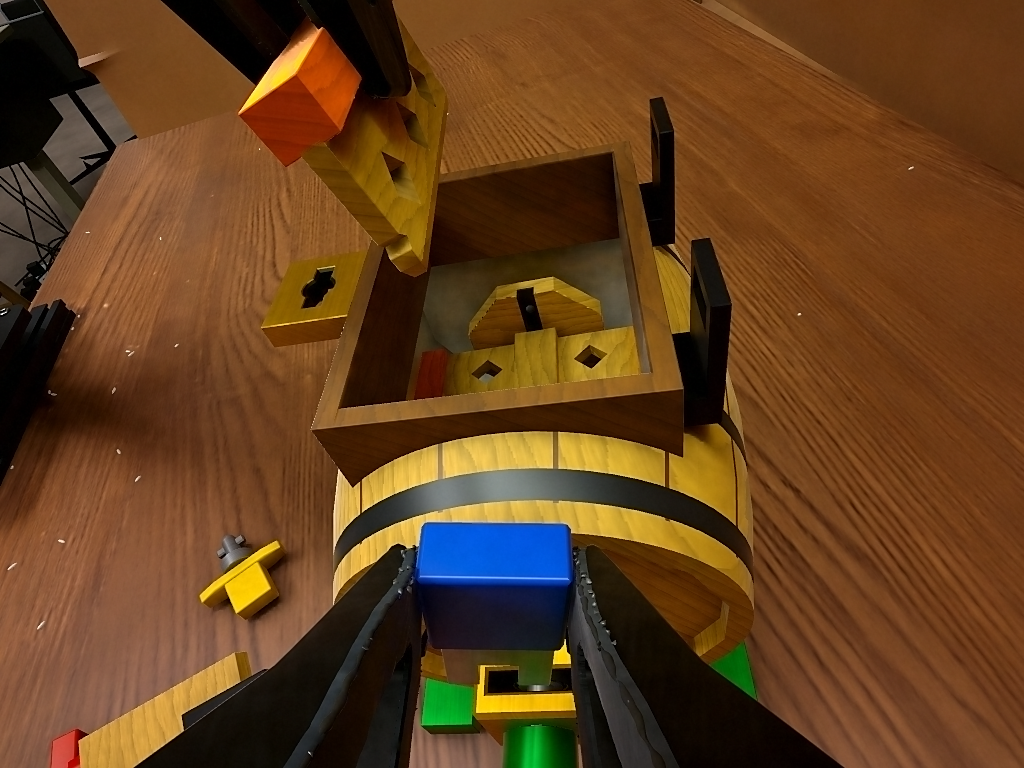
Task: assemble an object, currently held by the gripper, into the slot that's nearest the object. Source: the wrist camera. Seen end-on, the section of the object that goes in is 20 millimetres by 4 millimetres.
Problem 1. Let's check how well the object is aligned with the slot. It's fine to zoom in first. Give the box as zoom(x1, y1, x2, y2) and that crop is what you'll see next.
zoom(290, 418, 640, 768)
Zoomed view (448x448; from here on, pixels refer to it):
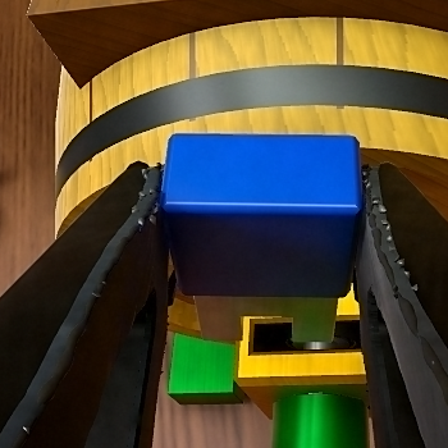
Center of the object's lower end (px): (268, 334)
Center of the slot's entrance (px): (308, 334)
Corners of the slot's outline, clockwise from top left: (252, 321), (365, 316), (366, 349), (250, 352)
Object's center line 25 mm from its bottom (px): (265, 267)
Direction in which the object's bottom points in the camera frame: [0.00, 0.71, 0.71]
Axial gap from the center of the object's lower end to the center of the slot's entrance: 23 mm
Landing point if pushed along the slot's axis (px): (296, 375)
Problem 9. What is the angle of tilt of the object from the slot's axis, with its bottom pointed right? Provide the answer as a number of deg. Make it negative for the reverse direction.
-11.7
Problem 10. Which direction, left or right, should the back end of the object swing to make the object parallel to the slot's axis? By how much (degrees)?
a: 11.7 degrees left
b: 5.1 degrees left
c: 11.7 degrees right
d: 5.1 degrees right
a
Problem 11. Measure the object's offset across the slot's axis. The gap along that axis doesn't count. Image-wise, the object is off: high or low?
Low
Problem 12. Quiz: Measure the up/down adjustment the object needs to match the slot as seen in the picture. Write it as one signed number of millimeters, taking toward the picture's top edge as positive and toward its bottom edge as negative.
+7 mm
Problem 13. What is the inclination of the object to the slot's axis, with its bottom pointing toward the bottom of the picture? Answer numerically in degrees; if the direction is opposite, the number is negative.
2.2
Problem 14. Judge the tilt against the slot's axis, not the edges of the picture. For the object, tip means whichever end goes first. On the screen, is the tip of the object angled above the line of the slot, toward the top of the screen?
No
